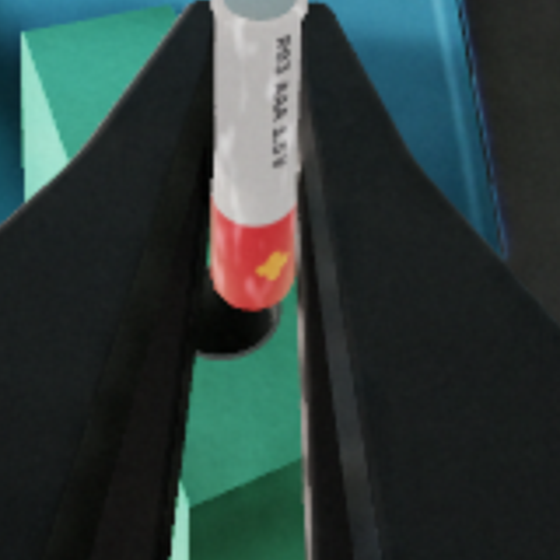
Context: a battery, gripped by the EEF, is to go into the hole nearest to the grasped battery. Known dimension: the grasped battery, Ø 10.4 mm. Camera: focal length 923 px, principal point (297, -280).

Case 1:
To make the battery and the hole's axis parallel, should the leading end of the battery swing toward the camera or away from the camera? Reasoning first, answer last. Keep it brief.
Leading end at (253, 278)
30 mm back along its center line: (257, 94)
If it were straight, that would be at (260, 62)
The difference has a component of 27.6 px toward the camera
At about 4.95 px/mm, that's 27.6 / 4.95 = 5.6 mm
Its back end leans asin(5.6 / 30) = 11° that way, so its leading end points away from the camera
=> Toward
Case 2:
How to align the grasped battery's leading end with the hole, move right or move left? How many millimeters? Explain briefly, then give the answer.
Leading end at (253, 278), hole at (223, 308)
Gap along the axis ≈ 13.7 mm
Pushed straight in, it lands at (250, 369)
Its miss has a component of 29.0 px right
Scale that way ≈ 7.47 px/mm
Offset = 29.0 / 7.47 = 3.9 mm
=> 3.9 mm left
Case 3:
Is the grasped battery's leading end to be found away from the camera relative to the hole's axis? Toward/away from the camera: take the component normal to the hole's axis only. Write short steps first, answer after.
Leading end at (253, 278), hole at (223, 308)
Gap along the axis ≈ 13.7 mm
Pushed straight in, it lands at (250, 369)
Its miss has a component of 60.8 px toward the camera
Scale that way ≈ 6.38 px/mm
Offset = 60.8 / 6.38 = 9.5 mm
=> No
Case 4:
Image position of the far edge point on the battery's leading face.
(253, 242)
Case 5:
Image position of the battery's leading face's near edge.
(252, 318)
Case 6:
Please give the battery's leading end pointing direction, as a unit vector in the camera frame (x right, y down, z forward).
[-0.03, 0.93, 0.38]
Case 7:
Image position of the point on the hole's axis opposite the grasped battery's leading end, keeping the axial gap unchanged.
(225, 223)
